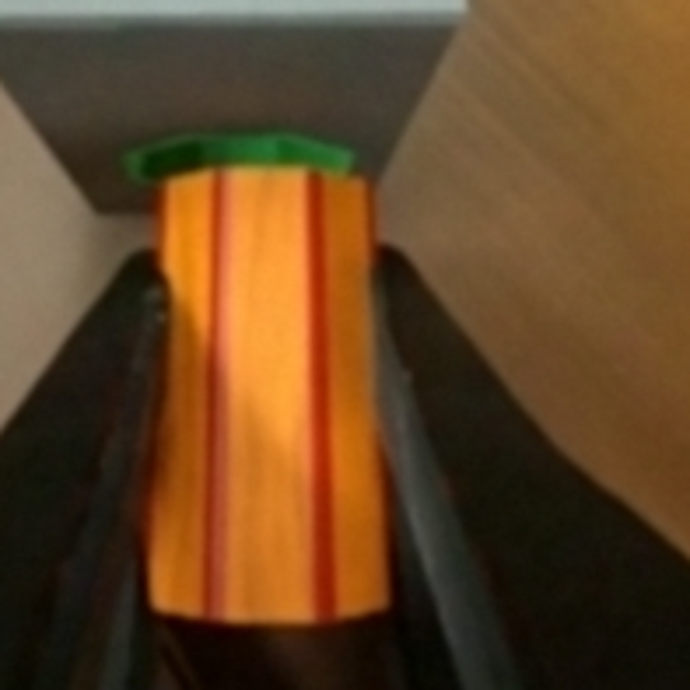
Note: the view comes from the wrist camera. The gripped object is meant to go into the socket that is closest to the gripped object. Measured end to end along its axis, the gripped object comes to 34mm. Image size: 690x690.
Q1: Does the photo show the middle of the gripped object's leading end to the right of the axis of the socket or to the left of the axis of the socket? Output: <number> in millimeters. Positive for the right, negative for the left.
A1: 3.1

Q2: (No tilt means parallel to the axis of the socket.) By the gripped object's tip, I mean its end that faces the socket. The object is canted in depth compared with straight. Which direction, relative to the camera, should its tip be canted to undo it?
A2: Away from the camera

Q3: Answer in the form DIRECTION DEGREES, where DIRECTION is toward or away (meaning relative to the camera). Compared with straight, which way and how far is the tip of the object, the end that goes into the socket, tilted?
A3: toward 2

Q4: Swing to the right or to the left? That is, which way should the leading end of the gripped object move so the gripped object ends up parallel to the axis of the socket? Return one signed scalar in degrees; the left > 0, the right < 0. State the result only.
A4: 1

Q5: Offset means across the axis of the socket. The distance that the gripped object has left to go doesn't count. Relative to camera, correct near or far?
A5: Far

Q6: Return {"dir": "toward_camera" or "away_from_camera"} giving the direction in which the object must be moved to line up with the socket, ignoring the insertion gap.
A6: {"dir": "away_from_camera"}
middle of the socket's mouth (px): (237, 167)
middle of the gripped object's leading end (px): (266, 188)
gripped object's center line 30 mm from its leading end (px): (267, 539)
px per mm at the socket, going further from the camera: 2.1
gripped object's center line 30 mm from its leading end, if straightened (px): (271, 541)
